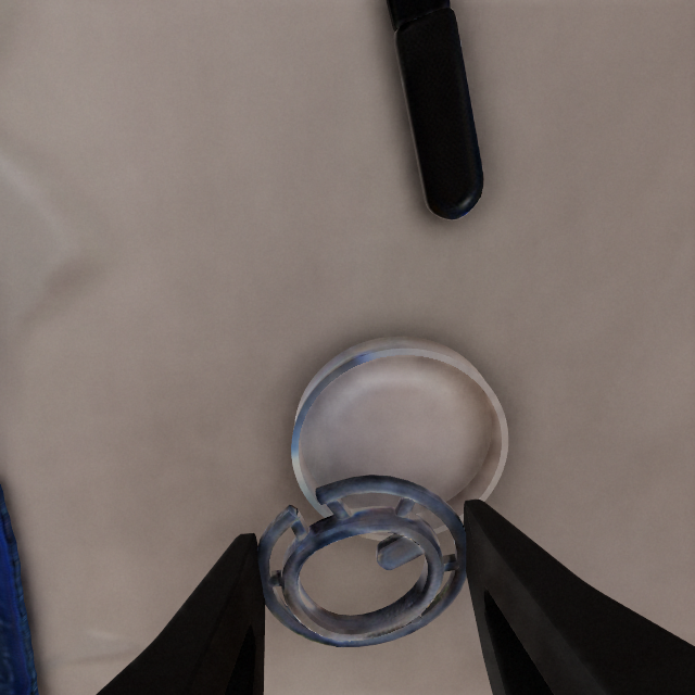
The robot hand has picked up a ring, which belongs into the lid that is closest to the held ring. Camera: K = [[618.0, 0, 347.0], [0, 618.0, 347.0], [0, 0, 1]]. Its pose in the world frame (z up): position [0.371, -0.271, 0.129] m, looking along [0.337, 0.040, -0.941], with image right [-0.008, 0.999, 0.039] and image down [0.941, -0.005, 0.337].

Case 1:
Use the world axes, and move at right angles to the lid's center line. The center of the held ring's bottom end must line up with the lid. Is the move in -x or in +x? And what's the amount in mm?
7.4 mm -x
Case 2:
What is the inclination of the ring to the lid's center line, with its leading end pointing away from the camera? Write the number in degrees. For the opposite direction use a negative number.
-7
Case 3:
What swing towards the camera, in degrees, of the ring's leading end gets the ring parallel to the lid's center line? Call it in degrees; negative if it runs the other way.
-7
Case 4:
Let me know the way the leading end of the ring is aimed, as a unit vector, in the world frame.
[-0.11, -0.01, -0.99]
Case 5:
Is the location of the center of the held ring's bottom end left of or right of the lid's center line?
left
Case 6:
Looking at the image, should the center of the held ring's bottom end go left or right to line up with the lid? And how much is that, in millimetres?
11.6 mm right
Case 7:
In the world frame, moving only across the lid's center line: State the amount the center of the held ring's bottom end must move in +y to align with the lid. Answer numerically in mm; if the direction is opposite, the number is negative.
10.5
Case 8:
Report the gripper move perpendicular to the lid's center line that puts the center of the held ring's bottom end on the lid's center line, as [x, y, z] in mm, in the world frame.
[-7.4, 10.5, 0.0]
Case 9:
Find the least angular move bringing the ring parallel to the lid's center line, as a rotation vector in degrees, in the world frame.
[1, -6, 0]
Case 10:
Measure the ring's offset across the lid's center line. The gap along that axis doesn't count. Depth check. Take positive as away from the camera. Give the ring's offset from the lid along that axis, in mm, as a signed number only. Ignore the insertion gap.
+5.6
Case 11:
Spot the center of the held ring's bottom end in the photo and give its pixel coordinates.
(358, 561)
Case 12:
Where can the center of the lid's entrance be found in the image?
(400, 450)
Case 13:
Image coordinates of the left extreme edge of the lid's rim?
(299, 466)
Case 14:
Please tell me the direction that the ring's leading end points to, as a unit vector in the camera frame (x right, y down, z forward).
[-0.05, -0.44, 0.90]
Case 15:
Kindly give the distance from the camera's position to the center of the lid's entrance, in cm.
13.7 cm
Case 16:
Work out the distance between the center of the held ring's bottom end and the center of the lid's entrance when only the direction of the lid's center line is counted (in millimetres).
27.0
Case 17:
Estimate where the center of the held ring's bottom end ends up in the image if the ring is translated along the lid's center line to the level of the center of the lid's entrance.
(352, 480)
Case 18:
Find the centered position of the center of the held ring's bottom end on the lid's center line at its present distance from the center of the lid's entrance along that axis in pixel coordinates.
(418, 525)
